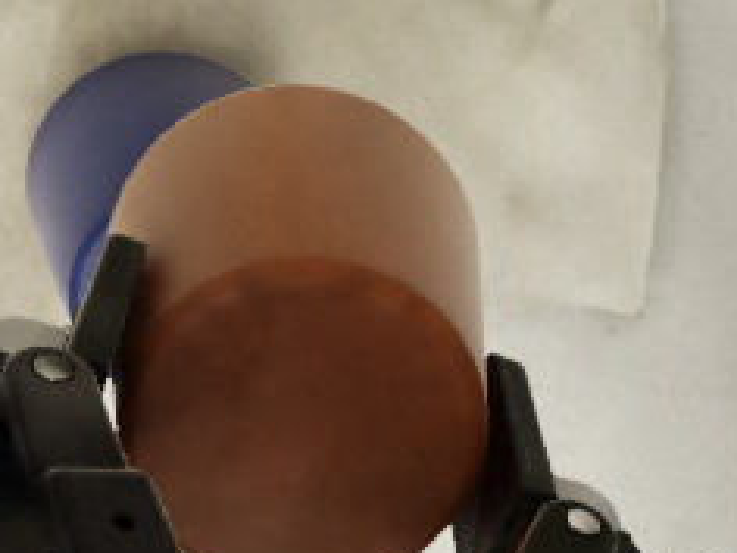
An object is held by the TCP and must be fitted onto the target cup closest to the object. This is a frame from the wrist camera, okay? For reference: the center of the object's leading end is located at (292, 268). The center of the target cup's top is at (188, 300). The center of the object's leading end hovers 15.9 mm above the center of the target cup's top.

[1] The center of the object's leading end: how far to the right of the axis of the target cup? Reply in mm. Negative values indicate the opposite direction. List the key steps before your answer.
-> Leading end at (292, 268), target cup at (188, 300)
Gap along the axis ≈ 15.9 mm
Pushed straight on, it lands at (279, 240)
Its miss has a component of 105.8 px to the right
Scale that way ≈ 4.5 px/mm
Offset = 105.8 / 4.5 = 23.5 mm
Answer: 23.5

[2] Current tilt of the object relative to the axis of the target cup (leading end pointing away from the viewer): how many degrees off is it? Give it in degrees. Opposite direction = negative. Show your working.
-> If it were straight, the object would be seen about 26° from end-on
It's seen about 17° from end-on
Its back end leans 26 - 17 = 9° toward the viewer, so its leading end points away from the viewer
Answer: 9

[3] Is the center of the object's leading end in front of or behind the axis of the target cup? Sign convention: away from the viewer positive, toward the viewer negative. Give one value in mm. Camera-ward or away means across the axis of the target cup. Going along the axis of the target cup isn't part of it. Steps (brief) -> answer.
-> Leading end at (292, 268), target cup at (188, 300)
Gap along the axis ≈ 15.9 mm
Pushed straight on, it lands at (279, 240)
Its miss has a component of 26.7 px toward the viewer
Scale that way ≈ 4.11 px/mm
Offset = 26.7 / 4.11 = 6.5 mm
Answer: -6.5

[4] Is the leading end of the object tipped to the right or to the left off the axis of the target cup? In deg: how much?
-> Right, 7 deg

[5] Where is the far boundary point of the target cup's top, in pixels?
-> (224, 396)

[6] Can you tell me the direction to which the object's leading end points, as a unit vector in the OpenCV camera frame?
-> [-0.09, -0.26, 0.96]

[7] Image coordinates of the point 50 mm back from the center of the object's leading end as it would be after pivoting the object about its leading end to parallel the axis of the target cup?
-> (346, 383)

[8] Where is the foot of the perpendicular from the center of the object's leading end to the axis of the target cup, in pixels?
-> (196, 331)
